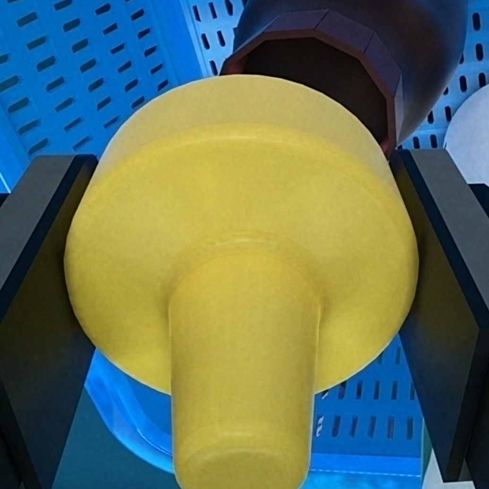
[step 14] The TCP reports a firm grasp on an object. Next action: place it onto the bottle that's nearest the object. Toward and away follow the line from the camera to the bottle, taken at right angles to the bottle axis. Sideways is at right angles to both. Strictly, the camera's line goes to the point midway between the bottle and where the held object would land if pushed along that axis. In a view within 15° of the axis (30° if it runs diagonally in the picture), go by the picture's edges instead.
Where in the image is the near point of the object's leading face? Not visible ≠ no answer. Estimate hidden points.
(315, 88)

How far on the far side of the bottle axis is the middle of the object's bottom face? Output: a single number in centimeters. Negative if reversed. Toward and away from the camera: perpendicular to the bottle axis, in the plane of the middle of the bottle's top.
0.01

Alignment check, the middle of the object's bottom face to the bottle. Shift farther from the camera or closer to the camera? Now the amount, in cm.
0.01 cm closer

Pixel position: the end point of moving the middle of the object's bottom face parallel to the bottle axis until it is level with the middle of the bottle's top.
(300, 125)

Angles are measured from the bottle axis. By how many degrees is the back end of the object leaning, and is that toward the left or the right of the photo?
15.3°, toward the right.

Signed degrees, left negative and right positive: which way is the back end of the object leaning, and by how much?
+15.3°

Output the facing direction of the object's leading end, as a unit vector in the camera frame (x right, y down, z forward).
[-0.07, -0.54, 0.84]

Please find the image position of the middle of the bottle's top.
(300, 124)

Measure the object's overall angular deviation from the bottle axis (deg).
16.9

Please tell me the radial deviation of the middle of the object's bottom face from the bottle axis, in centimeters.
0.01
